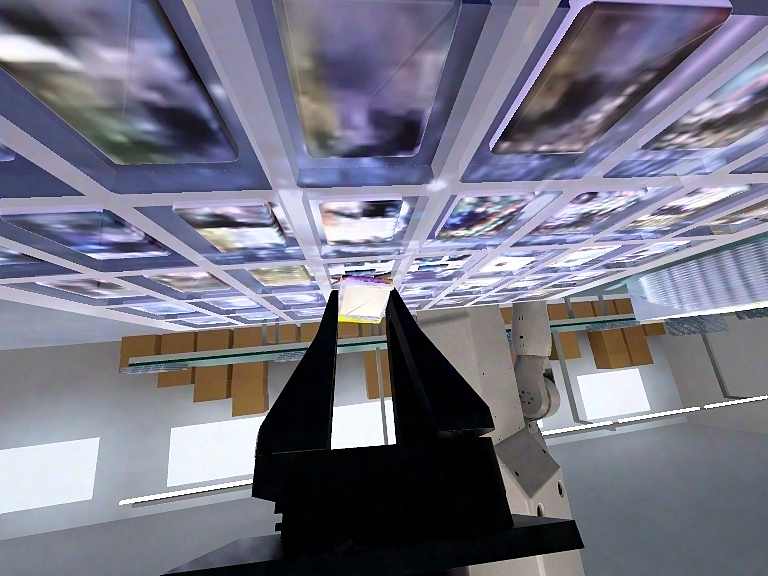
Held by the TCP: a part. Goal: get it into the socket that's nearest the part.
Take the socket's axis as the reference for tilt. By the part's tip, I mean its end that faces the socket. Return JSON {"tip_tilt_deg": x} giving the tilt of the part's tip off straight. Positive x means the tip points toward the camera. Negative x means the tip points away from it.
{"tip_tilt_deg": -27.9}

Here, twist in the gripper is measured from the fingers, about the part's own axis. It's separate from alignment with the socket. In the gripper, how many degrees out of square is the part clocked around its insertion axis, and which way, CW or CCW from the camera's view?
6.6° CW

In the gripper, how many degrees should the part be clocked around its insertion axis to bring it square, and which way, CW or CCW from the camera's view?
6.6° CCW

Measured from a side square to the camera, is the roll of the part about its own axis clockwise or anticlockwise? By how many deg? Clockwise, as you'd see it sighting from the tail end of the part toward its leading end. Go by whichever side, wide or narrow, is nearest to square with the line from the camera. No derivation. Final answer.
13.8° clockwise

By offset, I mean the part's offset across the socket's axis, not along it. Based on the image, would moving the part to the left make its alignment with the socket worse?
Yes

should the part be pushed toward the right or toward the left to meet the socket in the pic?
toward the right

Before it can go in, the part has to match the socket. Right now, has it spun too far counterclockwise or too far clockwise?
clockwise

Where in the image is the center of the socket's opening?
[362, 275]

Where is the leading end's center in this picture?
[362, 297]

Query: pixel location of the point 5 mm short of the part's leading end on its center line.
[362, 304]

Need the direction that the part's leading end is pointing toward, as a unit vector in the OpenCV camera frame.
[-0.11, -0.74, 0.67]

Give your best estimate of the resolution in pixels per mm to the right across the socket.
1.9

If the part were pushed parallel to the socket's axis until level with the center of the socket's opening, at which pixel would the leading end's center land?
[360, 277]
